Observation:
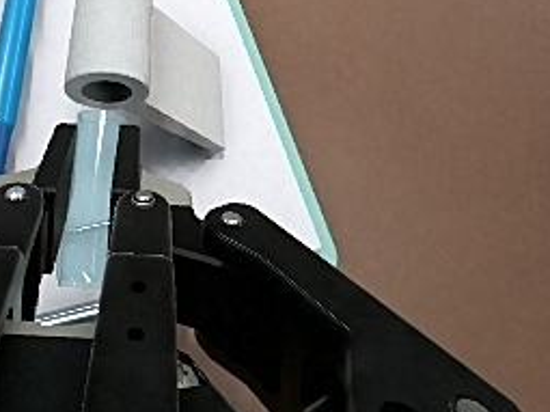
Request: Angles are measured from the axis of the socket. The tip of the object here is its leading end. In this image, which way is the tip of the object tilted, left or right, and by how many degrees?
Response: Right, 2 degrees
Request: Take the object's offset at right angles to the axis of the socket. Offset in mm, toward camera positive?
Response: 3.3 mm
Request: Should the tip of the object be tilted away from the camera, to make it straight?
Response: Yes
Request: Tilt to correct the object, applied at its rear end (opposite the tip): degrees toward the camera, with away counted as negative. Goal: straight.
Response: 8°
